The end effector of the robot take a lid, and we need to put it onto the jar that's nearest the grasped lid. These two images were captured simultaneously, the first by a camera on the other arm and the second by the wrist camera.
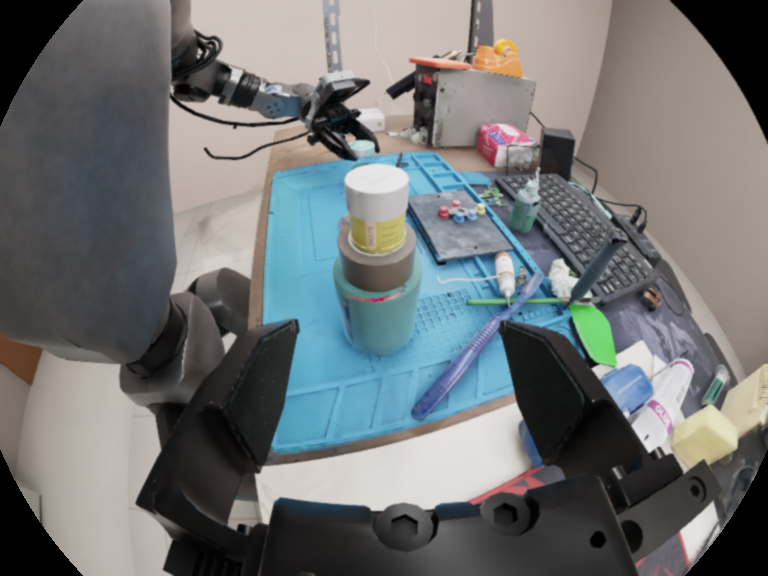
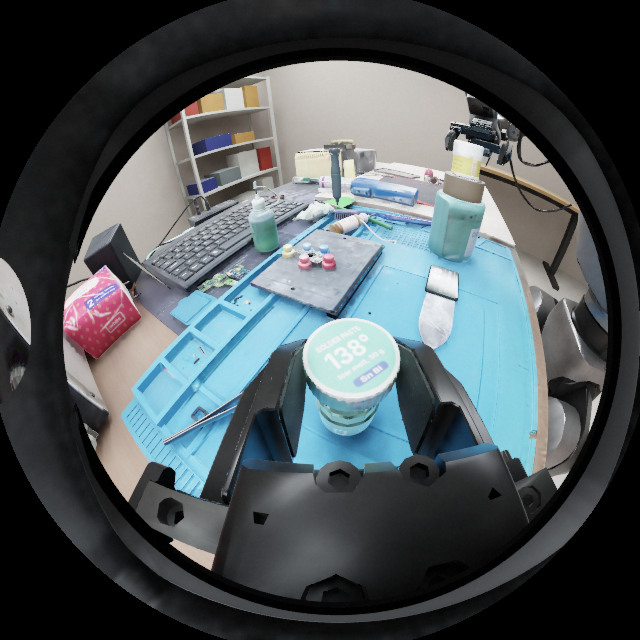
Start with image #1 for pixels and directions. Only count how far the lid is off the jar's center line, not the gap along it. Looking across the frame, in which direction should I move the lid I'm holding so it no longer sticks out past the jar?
To the right.

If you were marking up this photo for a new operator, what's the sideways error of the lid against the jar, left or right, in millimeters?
Left, 2 mm

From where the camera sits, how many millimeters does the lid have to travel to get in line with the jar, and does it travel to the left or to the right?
2 mm, to the right

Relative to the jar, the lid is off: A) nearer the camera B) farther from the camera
B

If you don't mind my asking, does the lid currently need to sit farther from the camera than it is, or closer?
closer

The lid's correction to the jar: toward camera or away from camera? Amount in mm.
Toward camera, 2 mm.
